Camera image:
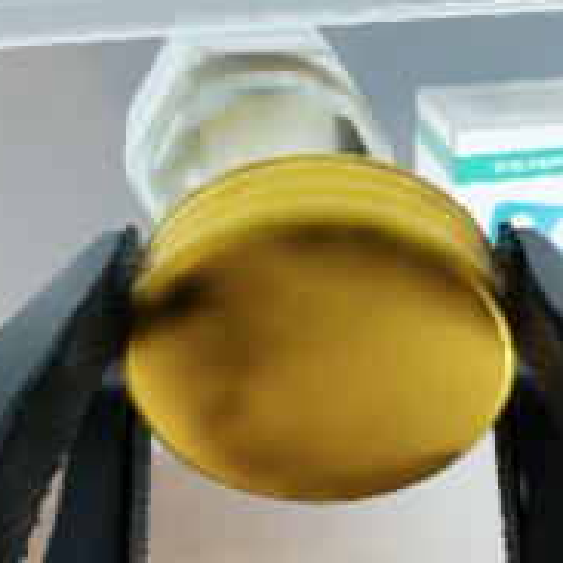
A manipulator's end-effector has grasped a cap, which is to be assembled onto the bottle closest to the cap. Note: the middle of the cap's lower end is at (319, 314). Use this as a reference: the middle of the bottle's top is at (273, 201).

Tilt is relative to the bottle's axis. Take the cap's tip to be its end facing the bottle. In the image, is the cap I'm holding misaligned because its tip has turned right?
Yes
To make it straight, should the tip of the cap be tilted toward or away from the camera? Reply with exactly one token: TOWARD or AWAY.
AWAY
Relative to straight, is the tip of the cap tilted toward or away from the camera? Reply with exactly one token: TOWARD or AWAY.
TOWARD
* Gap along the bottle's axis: 32.8 mm
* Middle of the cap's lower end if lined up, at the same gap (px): (315, 315)
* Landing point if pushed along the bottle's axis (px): (276, 199)
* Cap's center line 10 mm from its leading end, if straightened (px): (338, 363)
